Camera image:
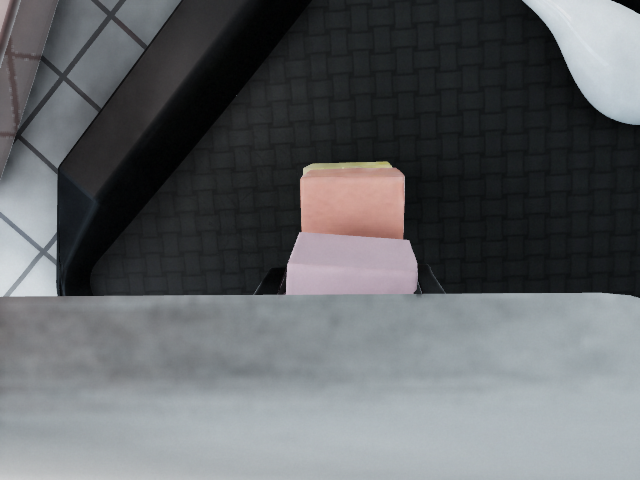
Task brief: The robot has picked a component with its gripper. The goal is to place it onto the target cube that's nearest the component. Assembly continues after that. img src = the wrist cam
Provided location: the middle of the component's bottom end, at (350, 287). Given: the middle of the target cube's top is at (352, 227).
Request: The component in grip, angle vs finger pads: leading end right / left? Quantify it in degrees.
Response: 0°

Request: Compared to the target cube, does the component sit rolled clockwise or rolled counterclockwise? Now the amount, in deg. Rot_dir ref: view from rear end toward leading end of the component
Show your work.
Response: Across its leading end, its midline runs from (295, 283) to (404, 291)
Matched to the target cube, that would run from (295, 288) to (404, 286)
So it's rolled about 6° clockwise
Answer: clockwise, 6°

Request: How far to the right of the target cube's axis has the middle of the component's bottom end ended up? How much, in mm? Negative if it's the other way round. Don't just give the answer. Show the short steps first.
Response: Leading end at (350, 287), target cube at (352, 227)
Gap along the axis ≈ 14.9 mm
Pushed straight on, it lands at (351, 275)
Its miss has a component of 1.1 px left
Scale that way ≈ 2.99 px/mm
Offset = 1.1 / 2.99 = 0.4 mm
Answer: -0.4

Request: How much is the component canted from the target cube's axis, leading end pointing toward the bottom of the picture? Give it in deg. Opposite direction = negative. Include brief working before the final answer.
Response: Leading end at (350, 287)
10 mm back along its center line: (349, 298)
If it were straight, that would be at (349, 296)
The difference has a component of 2.2 px toward the bottom of the picture
At about 3.24 px/mm, that's 2.2 / 3.24 = 0.7 mm
Its rear end leans asin(0.7 / 10) = 4° that way, so its leading end points toward the top of the picture
Answer: -4

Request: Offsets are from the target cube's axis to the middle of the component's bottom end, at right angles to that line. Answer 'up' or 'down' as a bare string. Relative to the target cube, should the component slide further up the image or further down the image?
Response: up
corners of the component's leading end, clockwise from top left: (298, 231), (409, 239), (399, 341), (293, 333)
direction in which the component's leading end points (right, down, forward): [0.06, -0.25, 0.97]
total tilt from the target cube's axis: 4°
